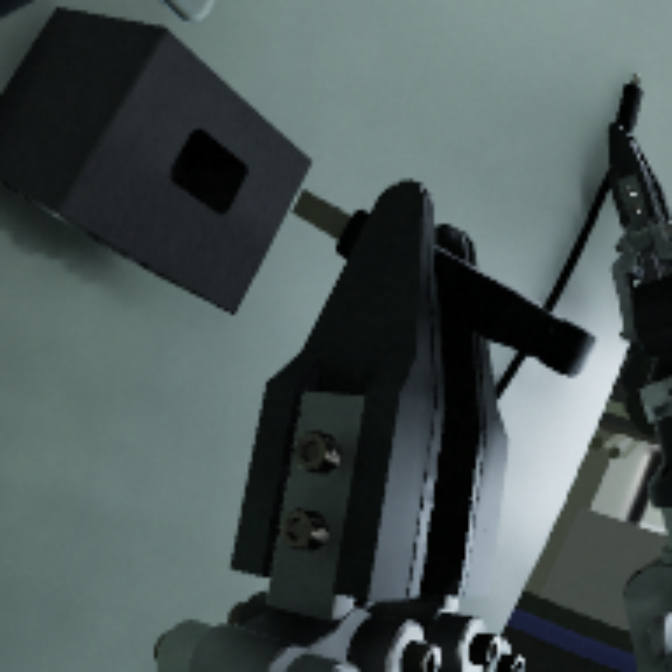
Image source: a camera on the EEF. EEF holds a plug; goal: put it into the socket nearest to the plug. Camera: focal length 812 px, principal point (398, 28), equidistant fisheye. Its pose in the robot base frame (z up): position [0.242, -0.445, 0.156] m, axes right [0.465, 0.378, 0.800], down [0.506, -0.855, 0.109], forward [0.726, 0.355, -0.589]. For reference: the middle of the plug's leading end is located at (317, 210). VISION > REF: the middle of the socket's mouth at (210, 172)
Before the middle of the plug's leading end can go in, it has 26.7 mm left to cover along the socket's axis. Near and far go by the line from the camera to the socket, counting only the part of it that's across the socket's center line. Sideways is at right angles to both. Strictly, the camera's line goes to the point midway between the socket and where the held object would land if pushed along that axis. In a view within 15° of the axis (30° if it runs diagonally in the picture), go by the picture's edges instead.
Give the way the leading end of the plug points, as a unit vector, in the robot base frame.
[0.01, 0.16, -0.99]
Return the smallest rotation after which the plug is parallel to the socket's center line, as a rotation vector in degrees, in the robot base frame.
[-9, 1, 0]
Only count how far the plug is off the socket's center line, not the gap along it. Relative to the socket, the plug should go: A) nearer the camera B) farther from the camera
A
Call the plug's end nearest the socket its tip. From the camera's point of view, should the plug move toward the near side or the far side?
Toward the near side.
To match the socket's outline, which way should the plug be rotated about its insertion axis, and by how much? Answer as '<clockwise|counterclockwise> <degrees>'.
clockwise 7.8
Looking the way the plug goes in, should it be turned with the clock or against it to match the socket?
With it
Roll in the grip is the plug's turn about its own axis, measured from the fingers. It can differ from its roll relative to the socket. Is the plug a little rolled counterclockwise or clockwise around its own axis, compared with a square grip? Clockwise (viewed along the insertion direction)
Counterclockwise
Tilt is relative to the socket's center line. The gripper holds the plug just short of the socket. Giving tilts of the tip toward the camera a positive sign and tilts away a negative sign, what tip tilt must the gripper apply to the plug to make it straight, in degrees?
+2.2°
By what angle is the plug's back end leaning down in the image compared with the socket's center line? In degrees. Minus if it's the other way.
+9.2
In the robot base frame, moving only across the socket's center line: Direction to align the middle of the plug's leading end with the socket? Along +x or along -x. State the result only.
-x
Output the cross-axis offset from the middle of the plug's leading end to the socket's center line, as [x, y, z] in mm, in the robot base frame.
[-1.6, -0.1, 0.0]
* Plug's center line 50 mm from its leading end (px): (558, 343)
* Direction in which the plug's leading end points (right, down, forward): [-0.72, -0.24, 0.65]
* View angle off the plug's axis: 49.6 deg
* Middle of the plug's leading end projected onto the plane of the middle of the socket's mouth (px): (215, 175)
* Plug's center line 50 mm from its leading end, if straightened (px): (584, 291)
